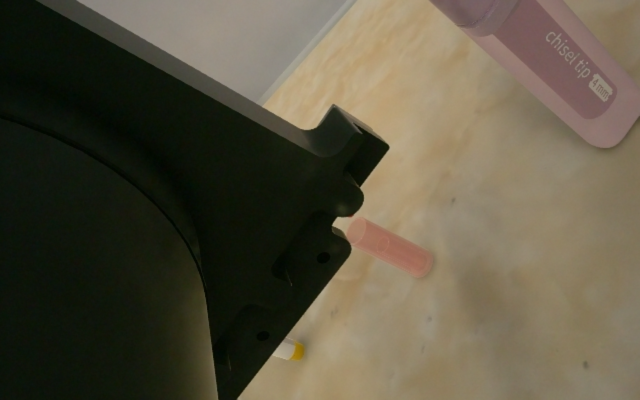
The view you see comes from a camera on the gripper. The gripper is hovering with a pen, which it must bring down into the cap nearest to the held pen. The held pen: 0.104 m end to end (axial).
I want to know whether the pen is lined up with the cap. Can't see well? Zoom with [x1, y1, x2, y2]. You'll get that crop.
[320, 150, 420, 250]
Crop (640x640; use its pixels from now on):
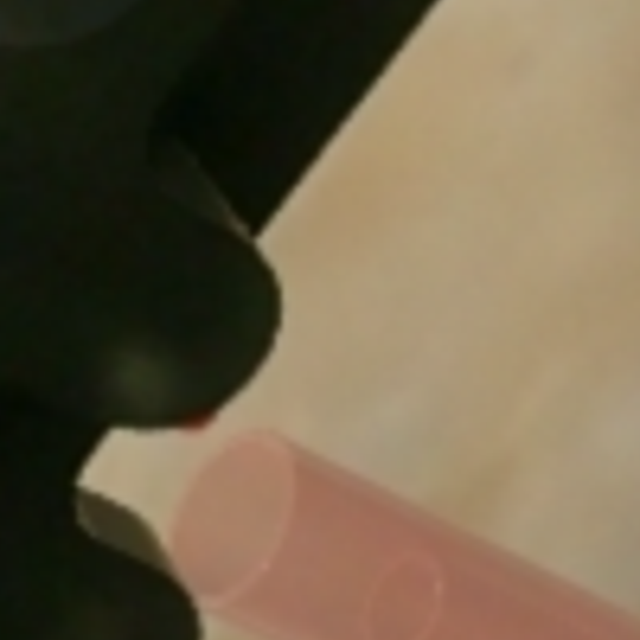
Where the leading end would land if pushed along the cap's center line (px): (277, 452)
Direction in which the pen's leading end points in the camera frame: [0.78, 0.39, 0.49]
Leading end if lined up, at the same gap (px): (164, 486)
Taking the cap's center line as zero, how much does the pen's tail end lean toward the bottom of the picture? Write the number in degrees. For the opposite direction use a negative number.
0
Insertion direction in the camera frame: [0.78, 0.40, 0.49]
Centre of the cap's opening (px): (228, 518)
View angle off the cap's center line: 55°
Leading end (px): (213, 420)
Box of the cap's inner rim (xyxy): [172, 440, 286, 596]
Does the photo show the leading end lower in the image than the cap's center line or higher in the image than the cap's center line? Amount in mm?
Higher, 5.2 mm
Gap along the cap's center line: 5.5 mm
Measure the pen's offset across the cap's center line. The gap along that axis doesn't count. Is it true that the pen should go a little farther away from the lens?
Yes
